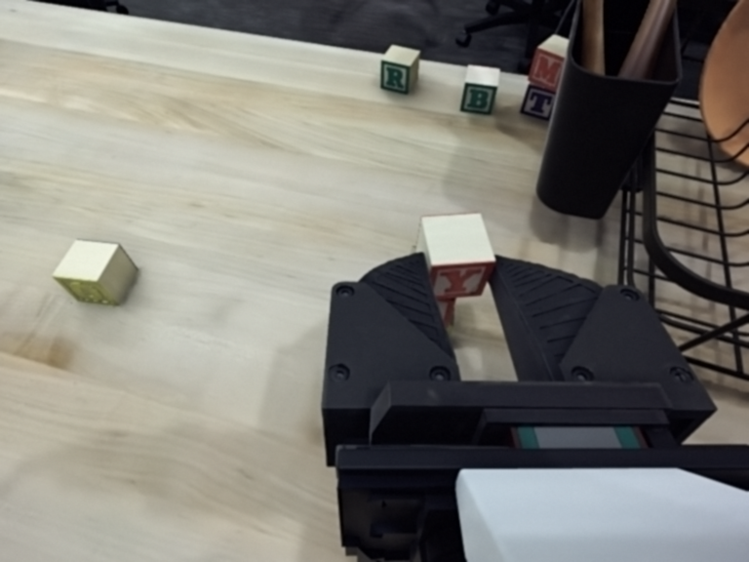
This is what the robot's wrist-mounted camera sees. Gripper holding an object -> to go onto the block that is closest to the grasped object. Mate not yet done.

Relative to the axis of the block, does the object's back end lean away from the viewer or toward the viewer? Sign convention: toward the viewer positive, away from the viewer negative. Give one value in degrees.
1
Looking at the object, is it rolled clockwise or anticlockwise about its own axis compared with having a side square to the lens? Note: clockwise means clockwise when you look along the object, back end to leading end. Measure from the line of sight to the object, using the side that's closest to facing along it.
Anticlockwise
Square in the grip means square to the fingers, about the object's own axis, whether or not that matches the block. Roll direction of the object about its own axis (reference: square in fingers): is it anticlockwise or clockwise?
Anticlockwise
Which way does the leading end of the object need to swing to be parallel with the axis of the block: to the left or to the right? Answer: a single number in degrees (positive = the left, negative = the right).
-1
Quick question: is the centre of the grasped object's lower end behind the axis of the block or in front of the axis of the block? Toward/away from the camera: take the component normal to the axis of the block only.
In front
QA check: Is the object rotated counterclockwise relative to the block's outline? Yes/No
Yes
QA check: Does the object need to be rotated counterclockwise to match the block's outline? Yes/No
No
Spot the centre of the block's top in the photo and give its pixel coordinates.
[433, 271]
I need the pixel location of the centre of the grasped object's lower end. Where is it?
[447, 273]
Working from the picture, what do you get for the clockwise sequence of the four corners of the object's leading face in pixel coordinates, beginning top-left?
[414, 252], [468, 249], [481, 296], [424, 300]
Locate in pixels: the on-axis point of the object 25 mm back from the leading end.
[455, 243]
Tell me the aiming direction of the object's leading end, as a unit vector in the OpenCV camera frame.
[-0.02, 0.56, 0.83]
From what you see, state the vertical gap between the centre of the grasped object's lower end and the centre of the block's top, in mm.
4.2 mm
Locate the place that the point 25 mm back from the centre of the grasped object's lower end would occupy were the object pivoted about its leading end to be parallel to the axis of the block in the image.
[454, 242]
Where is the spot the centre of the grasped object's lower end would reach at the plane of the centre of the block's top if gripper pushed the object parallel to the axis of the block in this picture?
[446, 278]
